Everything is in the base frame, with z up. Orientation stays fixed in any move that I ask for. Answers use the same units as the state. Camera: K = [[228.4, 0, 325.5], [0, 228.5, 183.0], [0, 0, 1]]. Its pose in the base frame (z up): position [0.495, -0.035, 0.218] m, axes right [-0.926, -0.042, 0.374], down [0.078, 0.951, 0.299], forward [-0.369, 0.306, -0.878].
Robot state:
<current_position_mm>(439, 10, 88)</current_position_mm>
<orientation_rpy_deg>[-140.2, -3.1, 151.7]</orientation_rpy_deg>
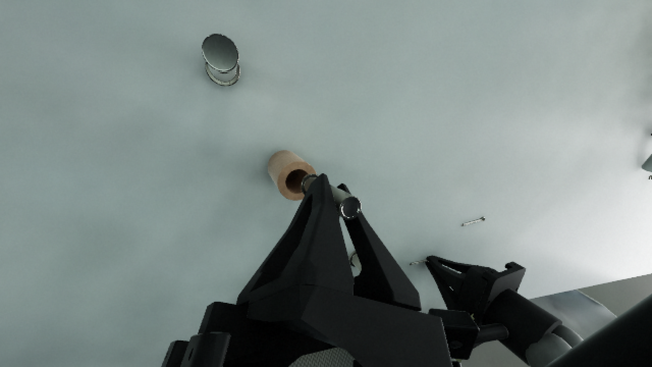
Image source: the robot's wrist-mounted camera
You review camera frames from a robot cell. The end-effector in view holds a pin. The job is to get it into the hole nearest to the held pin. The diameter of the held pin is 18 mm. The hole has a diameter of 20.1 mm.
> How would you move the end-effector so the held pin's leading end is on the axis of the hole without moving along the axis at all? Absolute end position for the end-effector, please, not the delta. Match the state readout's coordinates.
(446, 11, 88)
